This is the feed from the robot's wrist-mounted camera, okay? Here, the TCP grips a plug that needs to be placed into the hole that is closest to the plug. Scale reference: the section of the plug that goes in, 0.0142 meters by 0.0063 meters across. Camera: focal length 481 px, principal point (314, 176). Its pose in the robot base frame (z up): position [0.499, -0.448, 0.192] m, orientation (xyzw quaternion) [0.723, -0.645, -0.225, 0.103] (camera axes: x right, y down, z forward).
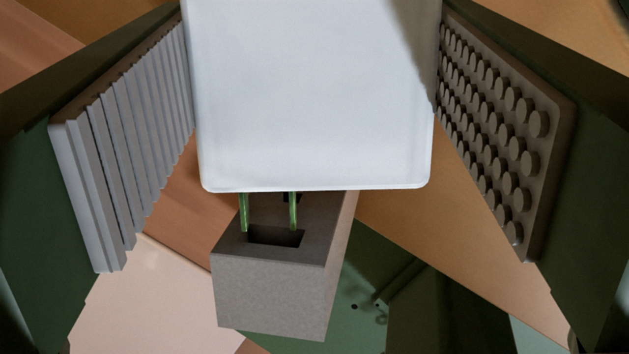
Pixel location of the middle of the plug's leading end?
(269, 226)

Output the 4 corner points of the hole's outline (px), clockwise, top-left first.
(247, 223), (305, 229), (298, 248), (236, 241)

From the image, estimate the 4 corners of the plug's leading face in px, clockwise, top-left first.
(244, 221), (296, 220), (296, 230), (241, 232)

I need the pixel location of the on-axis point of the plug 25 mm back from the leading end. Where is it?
(264, 135)

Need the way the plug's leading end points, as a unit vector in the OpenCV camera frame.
[0.02, 0.93, 0.36]

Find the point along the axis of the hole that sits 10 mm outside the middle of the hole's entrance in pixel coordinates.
(270, 203)

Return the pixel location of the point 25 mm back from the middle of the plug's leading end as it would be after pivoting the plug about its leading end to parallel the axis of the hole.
(265, 138)

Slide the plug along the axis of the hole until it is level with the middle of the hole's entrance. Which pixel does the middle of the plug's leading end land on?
(270, 239)

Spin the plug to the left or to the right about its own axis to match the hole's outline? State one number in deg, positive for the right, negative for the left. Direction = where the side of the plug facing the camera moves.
-12

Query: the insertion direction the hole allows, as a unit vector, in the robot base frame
[-1.00, -0.07, 0.00]

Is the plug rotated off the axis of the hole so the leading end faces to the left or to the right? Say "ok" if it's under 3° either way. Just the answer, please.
ok

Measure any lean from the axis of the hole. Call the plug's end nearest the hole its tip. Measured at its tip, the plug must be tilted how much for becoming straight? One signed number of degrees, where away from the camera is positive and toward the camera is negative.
+5°

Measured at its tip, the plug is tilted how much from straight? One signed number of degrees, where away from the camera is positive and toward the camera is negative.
-5°

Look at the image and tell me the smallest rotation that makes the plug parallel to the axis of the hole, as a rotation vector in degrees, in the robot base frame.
[0, -5, -2]

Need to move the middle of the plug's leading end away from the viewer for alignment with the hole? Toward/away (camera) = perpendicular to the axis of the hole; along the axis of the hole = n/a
yes

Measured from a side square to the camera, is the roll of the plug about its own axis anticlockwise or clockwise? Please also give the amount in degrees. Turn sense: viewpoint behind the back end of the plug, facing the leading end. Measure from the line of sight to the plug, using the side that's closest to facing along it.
clockwise, 6°

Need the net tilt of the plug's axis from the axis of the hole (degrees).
5°
